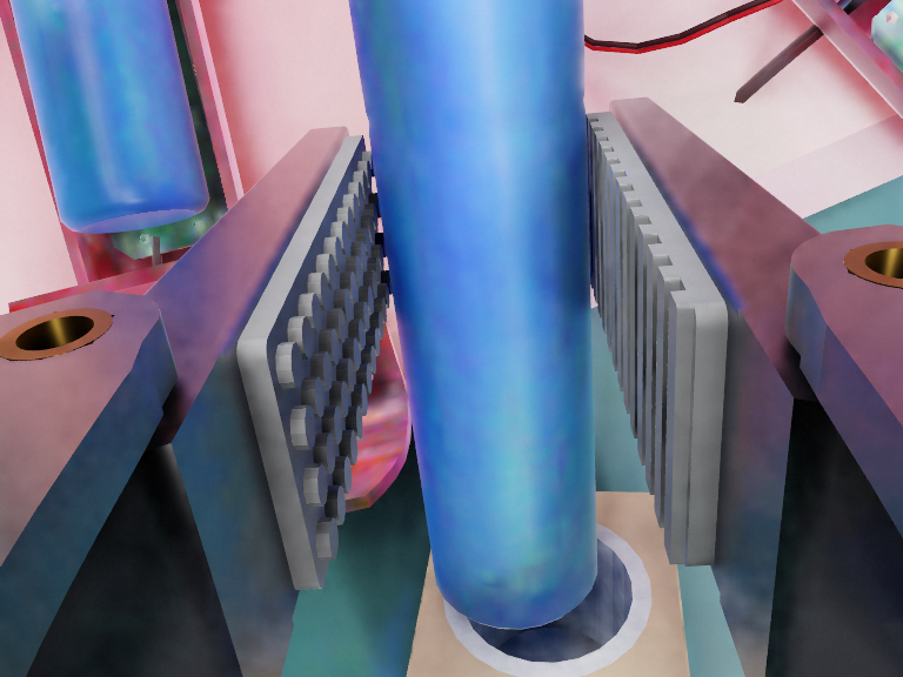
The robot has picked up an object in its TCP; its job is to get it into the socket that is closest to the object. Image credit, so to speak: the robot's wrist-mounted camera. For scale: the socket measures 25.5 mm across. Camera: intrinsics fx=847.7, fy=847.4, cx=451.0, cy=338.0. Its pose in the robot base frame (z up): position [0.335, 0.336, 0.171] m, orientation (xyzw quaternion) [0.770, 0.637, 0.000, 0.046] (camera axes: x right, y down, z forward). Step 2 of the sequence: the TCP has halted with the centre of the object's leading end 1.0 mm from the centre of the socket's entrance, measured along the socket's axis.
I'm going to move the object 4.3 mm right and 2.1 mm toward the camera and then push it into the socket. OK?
Not yet. Tilt the object's rear end 5° toward the camera, pivoting on its leading end. Then make that move, and guide it straight in.
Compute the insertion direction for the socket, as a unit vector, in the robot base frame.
[0.86, -0.09, -0.50]
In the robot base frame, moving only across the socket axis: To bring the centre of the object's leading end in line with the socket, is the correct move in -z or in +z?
+z
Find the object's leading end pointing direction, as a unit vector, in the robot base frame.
[0.90, -0.09, -0.42]
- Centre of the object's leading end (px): (516, 573)
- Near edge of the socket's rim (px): (552, 662)
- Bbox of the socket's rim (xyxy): [460, 525, 632, 662]
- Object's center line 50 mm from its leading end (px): (490, 277)
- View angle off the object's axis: 45°
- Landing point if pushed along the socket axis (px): (516, 578)
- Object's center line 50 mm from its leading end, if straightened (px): (490, 293)
